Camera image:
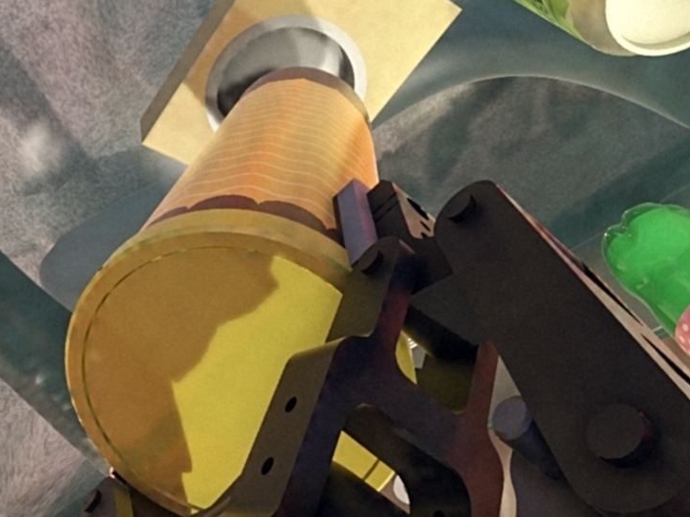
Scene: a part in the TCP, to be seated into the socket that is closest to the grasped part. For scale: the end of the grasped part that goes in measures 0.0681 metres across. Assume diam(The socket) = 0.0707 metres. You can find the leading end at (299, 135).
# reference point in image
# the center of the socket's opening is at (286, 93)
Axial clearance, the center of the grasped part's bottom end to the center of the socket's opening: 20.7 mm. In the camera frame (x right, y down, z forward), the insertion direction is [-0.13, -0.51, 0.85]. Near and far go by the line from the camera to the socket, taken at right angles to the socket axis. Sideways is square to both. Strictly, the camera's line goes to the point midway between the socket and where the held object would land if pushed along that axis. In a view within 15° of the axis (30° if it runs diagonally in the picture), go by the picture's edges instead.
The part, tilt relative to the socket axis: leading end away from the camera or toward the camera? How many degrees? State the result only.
away, 22°
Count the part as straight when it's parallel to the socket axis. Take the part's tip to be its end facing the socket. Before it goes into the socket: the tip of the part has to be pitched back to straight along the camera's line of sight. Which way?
Toward the lens
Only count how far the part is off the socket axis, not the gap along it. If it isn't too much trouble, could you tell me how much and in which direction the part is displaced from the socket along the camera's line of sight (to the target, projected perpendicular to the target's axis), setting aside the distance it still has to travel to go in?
12.2 mm away from the camera
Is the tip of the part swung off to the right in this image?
Yes.
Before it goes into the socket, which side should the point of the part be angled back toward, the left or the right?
It should be angled back toward the left.
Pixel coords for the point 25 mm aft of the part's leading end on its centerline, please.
(295, 149)
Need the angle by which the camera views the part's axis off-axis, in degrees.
15°
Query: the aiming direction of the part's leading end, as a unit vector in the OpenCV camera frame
[0.20, -0.28, 0.94]
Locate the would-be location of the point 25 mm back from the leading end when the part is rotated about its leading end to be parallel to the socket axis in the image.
(313, 162)
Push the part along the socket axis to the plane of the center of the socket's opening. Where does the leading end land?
(289, 115)
